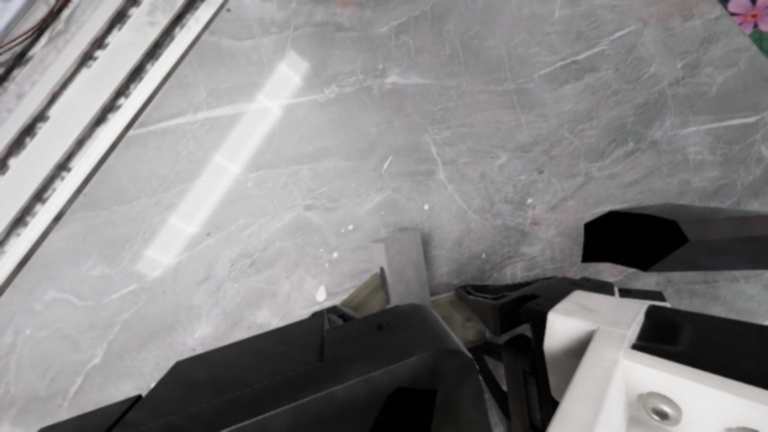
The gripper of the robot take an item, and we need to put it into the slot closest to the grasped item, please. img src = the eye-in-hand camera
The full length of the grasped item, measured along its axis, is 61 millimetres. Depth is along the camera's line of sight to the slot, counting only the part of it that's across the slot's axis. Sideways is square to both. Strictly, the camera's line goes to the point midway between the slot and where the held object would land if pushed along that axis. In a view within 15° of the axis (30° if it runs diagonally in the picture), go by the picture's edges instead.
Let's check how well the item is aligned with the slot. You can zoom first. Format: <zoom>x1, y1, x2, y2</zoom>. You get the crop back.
<zoom>330, 240, 430, 340</zoom>
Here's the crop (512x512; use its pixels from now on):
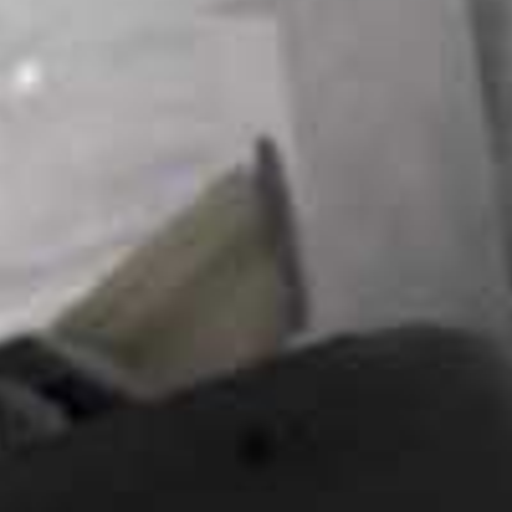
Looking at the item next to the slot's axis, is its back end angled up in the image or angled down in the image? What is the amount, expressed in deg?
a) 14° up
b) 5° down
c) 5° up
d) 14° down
d
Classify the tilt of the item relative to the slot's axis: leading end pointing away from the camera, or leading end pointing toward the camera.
Away
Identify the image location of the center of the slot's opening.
[280, 236]
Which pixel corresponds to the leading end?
[271, 240]
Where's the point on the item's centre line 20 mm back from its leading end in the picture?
[188, 324]
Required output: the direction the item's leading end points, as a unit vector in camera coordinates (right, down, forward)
[0.50, -0.27, 0.82]
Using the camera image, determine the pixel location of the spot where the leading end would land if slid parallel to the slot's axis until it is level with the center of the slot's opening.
[279, 236]
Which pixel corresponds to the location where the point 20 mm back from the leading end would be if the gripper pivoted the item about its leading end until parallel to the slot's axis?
[148, 297]
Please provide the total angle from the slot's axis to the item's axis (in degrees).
19
